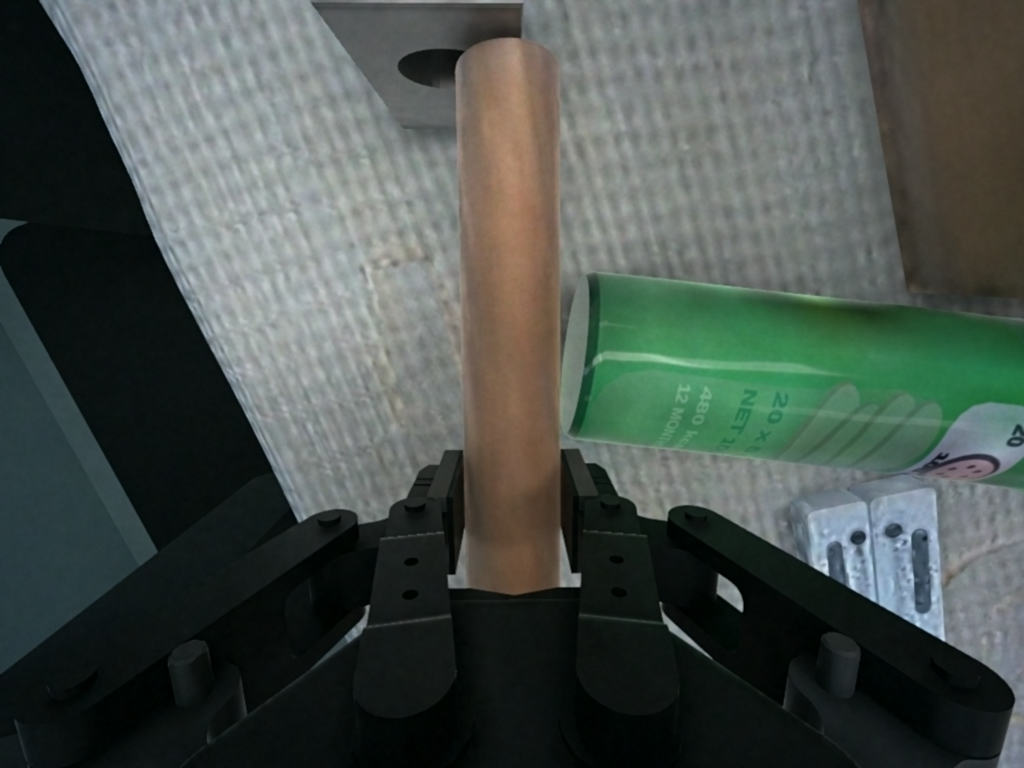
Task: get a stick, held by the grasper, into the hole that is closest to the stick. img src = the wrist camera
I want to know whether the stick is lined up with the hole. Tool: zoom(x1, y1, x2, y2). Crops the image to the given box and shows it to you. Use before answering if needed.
zoom(220, 0, 730, 510)
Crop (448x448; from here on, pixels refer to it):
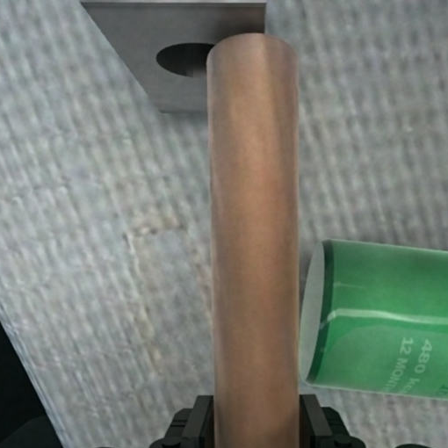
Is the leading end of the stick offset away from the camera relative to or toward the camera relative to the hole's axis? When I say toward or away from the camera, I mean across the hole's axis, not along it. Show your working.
Leading end at (252, 57), hole at (200, 62)
Gap along the axis ≈ 3.1 mm
Pushed straight in, it lands at (252, 46)
Its miss has a component of 16.9 px toward the camera
Scale that way ≈ 1.27 px/mm
Offset = 16.9 / 1.27 = 13.3 mm
Final answer: Toward
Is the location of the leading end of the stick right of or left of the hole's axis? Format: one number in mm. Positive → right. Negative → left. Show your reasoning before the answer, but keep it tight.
Leading end at (252, 57), hole at (200, 62)
Gap along the axis ≈ 3.1 mm
Pushed straight in, it lands at (252, 46)
Its miss has a component of 52.3 px right
Scale that way ≈ 2.96 px/mm
Offset = 52.3 / 2.96 = 17.7 mm
Final answer: 17.7
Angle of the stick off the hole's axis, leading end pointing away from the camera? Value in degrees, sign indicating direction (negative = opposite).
7
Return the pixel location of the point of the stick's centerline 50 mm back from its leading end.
(254, 214)
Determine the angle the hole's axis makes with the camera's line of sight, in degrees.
70 degrees
